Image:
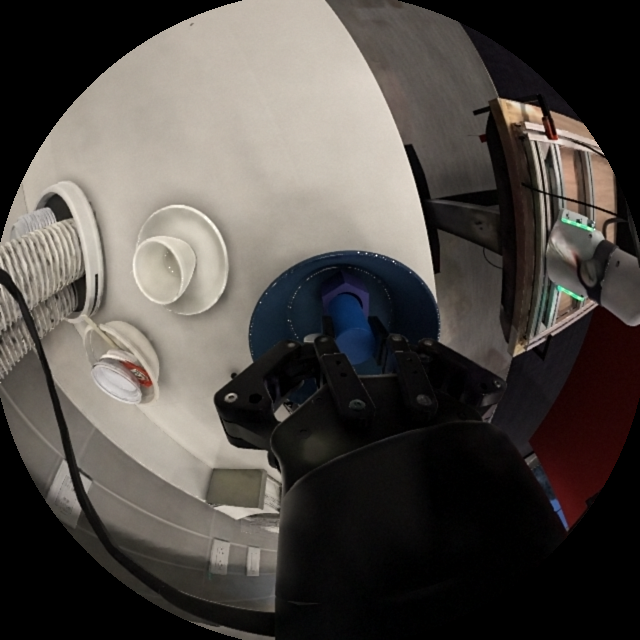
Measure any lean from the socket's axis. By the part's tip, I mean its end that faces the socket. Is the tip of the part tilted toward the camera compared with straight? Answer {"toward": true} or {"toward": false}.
{"toward": false}
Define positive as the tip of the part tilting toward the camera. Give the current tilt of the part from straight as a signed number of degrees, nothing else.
-2
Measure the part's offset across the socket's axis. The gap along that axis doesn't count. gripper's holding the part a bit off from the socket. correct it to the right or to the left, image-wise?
to the right
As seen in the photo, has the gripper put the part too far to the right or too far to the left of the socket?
It has put it too far to the left.
